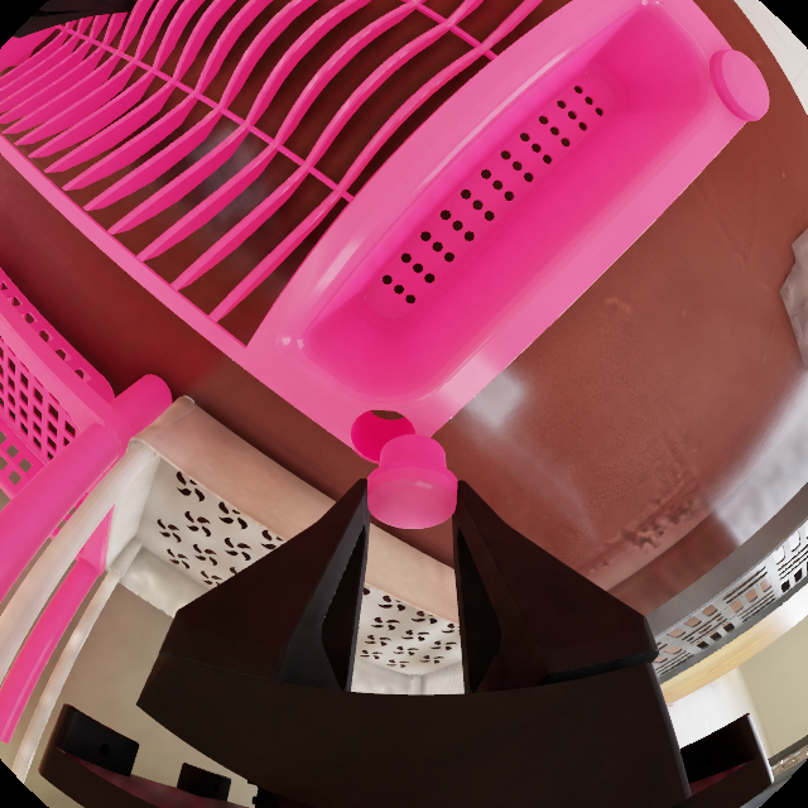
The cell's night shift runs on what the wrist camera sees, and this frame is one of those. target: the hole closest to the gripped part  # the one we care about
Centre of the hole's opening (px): (383, 436)
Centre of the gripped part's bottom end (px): (412, 457)
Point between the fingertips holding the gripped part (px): (411, 494)
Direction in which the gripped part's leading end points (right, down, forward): [0.03, -0.64, 0.77]
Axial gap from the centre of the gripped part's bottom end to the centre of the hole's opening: 11.6 mm
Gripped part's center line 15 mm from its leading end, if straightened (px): (411, 486)
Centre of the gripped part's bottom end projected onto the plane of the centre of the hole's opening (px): (413, 438)
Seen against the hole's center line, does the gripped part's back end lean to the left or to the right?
Right
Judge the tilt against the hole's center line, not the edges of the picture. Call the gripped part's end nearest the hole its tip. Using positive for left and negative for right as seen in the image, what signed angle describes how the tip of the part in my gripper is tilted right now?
2°
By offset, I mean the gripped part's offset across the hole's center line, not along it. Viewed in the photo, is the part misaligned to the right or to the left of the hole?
Right
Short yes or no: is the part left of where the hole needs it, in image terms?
No
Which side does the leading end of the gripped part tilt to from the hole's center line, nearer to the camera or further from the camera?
Nearer
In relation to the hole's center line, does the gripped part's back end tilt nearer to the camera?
No
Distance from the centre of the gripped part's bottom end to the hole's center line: 11.1 mm
